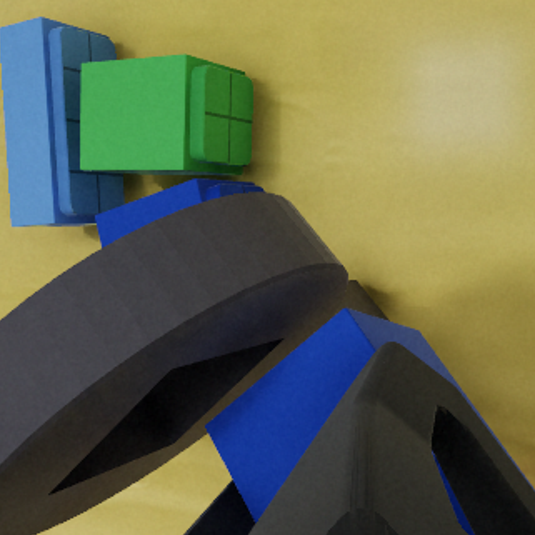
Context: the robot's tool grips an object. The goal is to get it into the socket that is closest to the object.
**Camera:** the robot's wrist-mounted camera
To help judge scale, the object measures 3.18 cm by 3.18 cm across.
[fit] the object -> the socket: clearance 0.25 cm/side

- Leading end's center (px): (317, 375)
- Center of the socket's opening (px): (172, 412)
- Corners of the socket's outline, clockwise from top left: (171, 369), (285, 337), (173, 444), (46, 496)
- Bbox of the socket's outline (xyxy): [46, 337, 285, 496]
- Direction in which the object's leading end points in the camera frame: [-0.47, -0.75, 0.46]
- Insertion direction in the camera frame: [-0.58, -0.76, 0.30]
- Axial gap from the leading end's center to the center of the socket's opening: 11.1 mm
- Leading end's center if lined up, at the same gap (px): (206, 462)
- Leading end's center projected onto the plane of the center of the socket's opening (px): (280, 326)
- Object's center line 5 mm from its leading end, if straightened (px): (334, 398)
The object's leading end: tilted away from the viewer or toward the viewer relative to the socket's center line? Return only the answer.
Away
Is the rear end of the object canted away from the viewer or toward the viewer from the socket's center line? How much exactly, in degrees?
Toward, 10°
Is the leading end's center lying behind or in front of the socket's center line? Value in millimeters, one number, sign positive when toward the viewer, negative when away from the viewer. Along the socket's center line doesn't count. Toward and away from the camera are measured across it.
5.0
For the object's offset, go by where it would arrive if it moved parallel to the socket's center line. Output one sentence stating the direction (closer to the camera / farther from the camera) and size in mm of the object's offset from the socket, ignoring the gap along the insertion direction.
The object is 5.0 mm closer to the camera.
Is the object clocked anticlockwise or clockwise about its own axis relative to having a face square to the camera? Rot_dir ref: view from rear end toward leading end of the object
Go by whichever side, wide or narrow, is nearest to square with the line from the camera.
Anticlockwise
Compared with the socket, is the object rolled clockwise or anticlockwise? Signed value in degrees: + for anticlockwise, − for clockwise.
-7
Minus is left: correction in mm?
-24.9 mm
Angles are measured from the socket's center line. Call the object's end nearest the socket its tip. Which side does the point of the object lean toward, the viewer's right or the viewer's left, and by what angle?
The viewer's right, 6°
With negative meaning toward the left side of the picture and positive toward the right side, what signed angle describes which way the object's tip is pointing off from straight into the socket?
+6°
